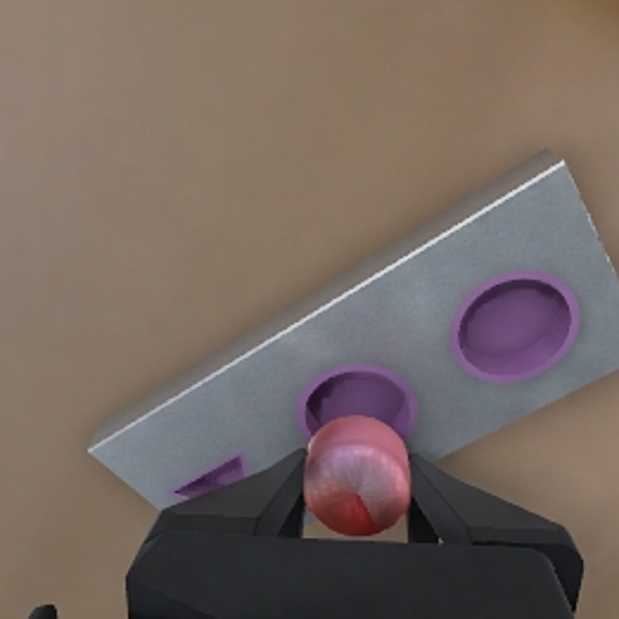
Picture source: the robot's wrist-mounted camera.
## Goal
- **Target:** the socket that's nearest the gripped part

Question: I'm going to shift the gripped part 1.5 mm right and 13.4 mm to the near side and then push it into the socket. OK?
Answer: Not yet. Tilt the gripped part's rear end 3.1 degrees right and 13.4 degrees to the far side, pivoting on its leading end. Then make that move, and guide it straight in.
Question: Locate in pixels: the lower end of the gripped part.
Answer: (357, 462)
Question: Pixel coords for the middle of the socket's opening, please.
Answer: (357, 415)
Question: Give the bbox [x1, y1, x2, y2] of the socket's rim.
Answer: [304, 371, 409, 454]
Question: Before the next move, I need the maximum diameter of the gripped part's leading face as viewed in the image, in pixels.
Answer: 102
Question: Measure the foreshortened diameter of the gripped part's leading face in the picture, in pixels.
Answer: 90
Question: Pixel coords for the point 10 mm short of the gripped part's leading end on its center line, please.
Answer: (356, 479)
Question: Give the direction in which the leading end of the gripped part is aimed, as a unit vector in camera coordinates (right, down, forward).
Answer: [0.03, -0.30, 0.95]
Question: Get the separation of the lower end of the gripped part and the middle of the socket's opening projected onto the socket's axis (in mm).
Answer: 6.9
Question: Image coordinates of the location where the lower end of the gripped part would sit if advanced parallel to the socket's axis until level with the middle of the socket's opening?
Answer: (355, 447)
